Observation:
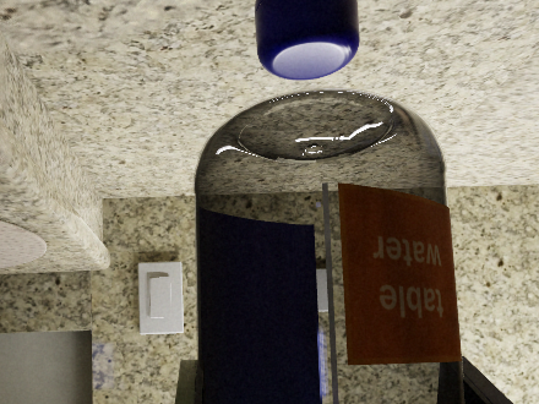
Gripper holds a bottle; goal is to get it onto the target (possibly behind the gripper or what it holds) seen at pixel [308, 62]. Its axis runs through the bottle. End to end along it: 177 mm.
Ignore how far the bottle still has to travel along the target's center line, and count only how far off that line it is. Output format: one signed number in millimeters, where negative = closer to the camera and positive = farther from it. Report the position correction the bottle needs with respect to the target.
4.1
